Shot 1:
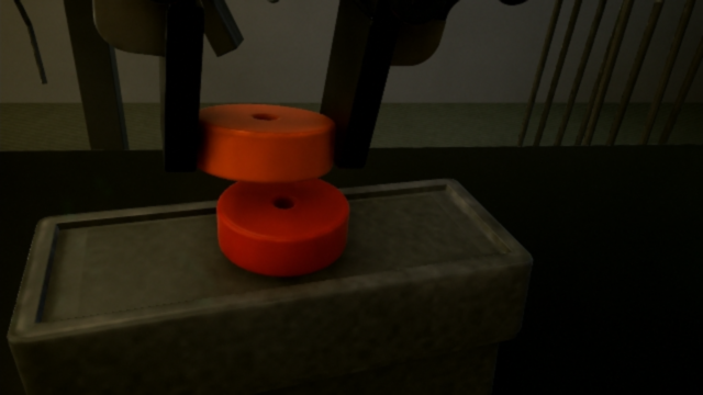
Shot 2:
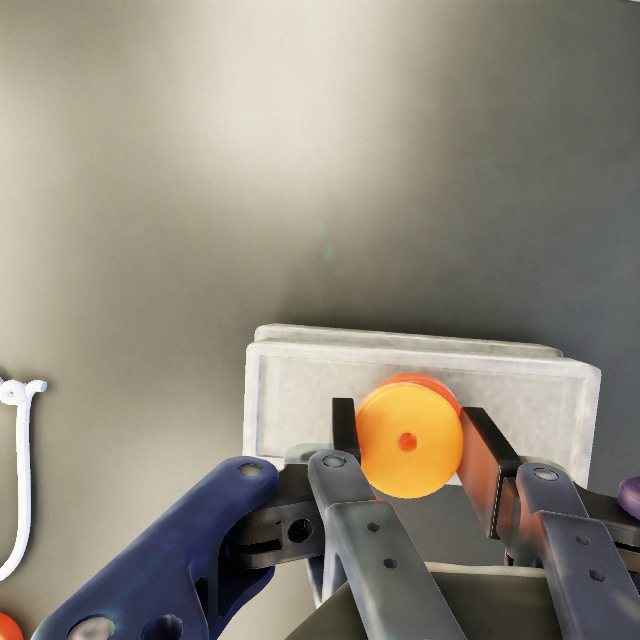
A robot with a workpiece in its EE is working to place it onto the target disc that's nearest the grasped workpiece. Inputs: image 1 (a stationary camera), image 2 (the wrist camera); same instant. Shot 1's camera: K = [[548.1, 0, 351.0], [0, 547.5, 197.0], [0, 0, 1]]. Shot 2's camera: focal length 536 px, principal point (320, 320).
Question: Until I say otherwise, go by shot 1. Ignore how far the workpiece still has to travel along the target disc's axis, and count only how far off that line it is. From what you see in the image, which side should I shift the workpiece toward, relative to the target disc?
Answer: The right
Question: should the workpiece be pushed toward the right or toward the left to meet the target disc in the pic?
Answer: toward the right
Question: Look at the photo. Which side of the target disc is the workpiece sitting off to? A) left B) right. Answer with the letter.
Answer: A
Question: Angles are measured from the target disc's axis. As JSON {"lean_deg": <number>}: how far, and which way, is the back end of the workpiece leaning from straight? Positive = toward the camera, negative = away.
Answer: {"lean_deg": -11}
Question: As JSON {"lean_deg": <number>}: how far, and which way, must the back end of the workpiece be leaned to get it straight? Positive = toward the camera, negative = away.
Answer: {"lean_deg": 11}
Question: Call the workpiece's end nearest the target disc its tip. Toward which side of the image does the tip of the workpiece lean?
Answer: Left
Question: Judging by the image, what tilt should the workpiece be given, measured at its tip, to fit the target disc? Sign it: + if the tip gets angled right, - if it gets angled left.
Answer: 2°
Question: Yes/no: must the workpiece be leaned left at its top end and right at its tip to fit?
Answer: yes
